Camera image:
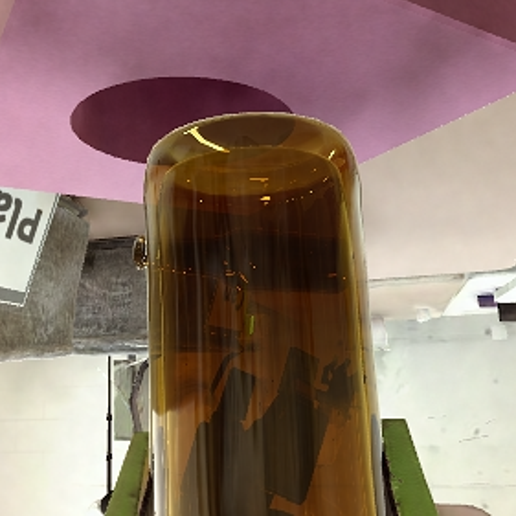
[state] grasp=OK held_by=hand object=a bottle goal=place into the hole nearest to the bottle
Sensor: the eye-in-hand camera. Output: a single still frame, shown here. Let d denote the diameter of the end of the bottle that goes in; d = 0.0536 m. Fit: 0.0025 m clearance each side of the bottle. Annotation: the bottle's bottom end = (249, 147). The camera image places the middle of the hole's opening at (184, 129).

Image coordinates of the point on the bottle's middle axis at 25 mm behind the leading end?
(255, 244)
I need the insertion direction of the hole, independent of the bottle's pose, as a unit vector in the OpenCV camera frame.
[-0.04, -0.98, 0.20]
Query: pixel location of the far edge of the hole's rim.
(190, 166)
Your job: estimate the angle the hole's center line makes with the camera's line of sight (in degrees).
67
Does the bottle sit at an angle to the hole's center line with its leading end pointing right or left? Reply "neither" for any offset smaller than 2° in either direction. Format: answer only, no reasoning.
neither
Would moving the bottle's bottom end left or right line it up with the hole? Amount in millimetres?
16.6 mm left
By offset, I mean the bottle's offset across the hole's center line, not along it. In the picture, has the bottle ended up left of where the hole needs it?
No
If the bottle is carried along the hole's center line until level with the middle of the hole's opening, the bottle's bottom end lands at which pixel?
(248, 117)
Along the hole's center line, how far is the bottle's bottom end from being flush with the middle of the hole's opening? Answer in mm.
8.2 mm
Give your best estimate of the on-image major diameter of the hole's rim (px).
225
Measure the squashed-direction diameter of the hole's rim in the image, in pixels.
90
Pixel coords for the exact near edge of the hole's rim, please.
(176, 76)
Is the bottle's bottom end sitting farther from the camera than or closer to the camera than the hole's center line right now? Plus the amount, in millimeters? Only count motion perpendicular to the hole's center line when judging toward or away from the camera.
6.9 mm closer
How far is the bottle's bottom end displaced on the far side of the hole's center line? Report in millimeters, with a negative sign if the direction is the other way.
-6.9
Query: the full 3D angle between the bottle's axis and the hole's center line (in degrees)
1
